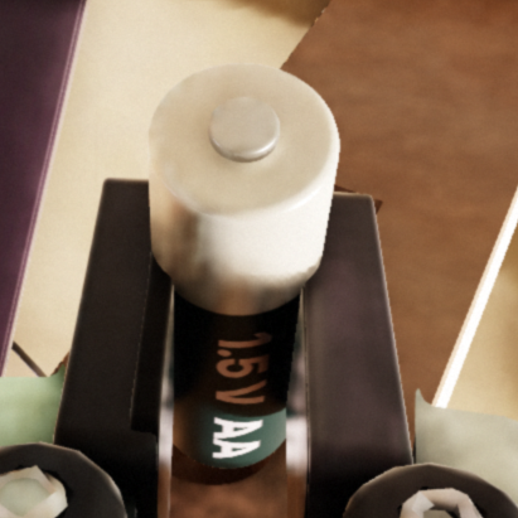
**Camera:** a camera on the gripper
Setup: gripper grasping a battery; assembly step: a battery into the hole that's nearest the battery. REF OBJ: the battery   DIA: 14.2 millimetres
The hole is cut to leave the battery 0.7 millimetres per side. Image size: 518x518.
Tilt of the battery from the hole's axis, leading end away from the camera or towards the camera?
away

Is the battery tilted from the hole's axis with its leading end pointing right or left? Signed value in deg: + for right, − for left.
2
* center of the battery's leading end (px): (225, 407)
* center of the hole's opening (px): (205, 424)
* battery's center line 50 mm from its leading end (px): (244, 126)
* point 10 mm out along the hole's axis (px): (215, 357)
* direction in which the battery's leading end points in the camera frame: [0.02, 0.59, 0.81]
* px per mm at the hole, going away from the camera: 7.3
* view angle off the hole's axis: 42 deg
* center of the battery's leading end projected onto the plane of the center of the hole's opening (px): (222, 427)
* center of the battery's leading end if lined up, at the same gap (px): (208, 404)
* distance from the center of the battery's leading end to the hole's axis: 1.8 mm
